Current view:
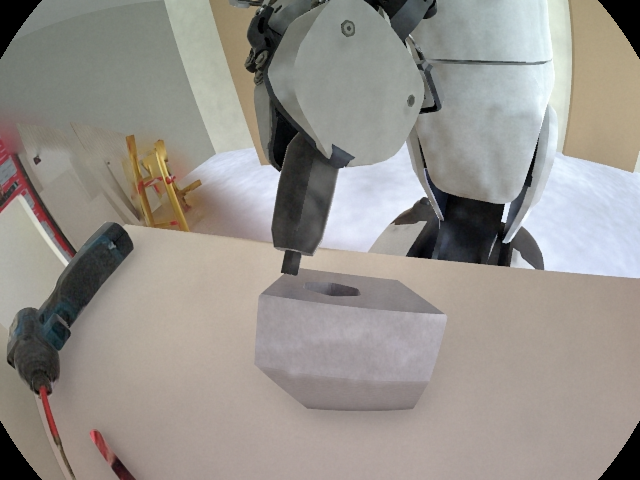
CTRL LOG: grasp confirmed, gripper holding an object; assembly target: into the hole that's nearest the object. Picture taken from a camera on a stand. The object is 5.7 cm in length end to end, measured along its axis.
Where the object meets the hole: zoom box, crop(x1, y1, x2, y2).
crop(130, 10, 420, 300)
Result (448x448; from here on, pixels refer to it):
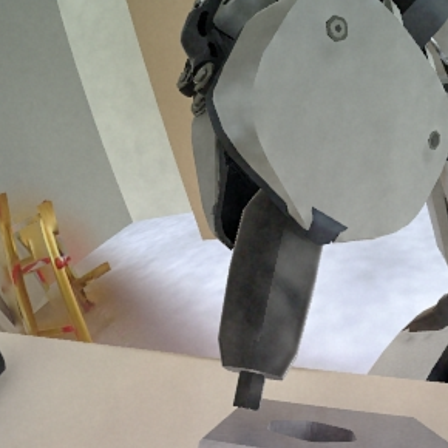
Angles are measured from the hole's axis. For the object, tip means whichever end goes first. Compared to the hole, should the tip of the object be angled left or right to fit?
Right.
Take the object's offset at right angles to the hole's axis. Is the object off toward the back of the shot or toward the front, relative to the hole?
Toward the front
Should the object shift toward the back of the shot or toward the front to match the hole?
Toward the back
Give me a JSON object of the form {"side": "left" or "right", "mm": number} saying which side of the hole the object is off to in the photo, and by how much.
{"side": "left", "mm": 13.6}
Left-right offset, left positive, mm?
13.6 mm
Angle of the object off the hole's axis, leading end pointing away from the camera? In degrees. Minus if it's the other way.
-12
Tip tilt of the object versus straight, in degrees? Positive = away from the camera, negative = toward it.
-12°
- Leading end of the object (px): (246, 408)
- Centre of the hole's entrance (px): (311, 430)
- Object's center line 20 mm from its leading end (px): (266, 310)
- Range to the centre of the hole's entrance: 8.1 cm
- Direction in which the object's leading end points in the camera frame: [-0.18, 0.97, -0.17]
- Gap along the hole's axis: 3.5 mm
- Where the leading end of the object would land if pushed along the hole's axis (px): (244, 426)
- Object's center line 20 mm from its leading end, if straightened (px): (258, 306)
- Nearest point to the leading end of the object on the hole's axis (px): (314, 413)
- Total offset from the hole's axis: 14.1 mm
